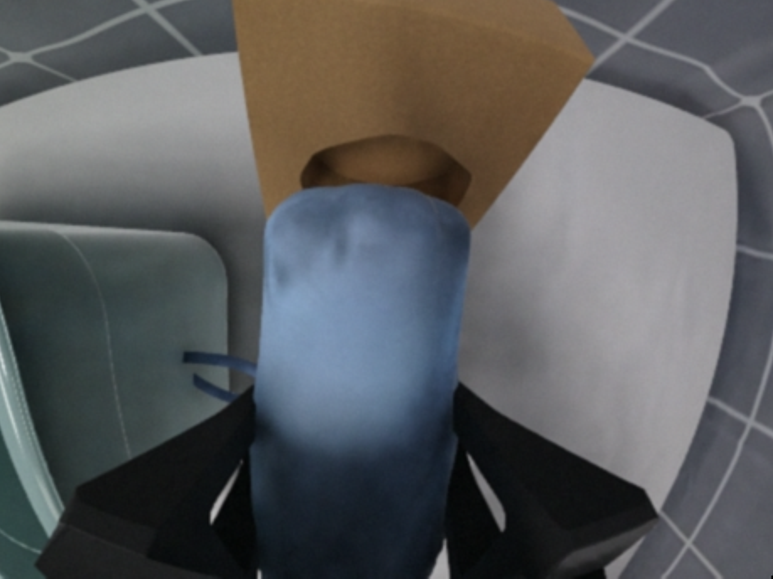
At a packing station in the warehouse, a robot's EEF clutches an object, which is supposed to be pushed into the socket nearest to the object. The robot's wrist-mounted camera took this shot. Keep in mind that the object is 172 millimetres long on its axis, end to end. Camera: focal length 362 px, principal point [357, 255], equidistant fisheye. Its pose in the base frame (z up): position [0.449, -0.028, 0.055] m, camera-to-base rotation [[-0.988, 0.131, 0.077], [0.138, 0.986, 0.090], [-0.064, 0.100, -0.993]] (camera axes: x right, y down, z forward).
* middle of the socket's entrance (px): [385, 189]
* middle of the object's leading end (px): [368, 199]
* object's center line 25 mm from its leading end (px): [364, 289]
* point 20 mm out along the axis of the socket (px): [383, 242]
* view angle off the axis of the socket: 54°
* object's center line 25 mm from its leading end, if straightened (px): [363, 283]
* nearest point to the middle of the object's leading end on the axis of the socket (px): [384, 227]
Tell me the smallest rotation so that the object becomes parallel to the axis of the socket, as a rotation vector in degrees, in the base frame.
[19, -3, 0]
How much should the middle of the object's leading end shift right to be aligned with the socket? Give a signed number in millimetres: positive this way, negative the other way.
5.1
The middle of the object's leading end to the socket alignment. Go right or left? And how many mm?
5.1 mm right
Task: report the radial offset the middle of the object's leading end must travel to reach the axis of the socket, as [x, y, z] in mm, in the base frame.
[-3.4, 8.7, -13.1]
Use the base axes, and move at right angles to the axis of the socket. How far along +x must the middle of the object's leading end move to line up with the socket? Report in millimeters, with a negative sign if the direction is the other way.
-3.4
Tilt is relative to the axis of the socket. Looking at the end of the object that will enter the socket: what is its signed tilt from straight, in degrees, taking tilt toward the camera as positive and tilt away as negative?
19°
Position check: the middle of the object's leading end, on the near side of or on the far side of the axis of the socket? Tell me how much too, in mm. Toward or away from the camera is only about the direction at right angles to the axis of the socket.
15.3 mm to the near side
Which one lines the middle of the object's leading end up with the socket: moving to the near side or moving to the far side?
far side
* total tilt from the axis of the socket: 19°
